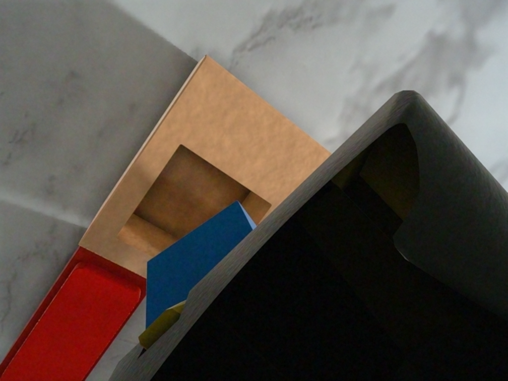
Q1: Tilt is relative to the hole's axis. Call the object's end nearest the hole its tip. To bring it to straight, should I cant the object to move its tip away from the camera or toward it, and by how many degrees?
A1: Tip away from the camera, 7°
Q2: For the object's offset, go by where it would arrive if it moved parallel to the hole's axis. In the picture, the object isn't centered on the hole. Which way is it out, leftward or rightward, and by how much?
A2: Rightward, 5 mm
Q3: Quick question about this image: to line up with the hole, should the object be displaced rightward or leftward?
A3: It should be displaced leftward.
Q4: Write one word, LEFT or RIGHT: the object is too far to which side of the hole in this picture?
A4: RIGHT
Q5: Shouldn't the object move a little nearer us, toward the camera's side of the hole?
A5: Yes
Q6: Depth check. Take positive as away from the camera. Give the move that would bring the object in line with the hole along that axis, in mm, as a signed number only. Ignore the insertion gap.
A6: -11
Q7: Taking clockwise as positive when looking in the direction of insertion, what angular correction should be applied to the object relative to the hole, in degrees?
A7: -20°
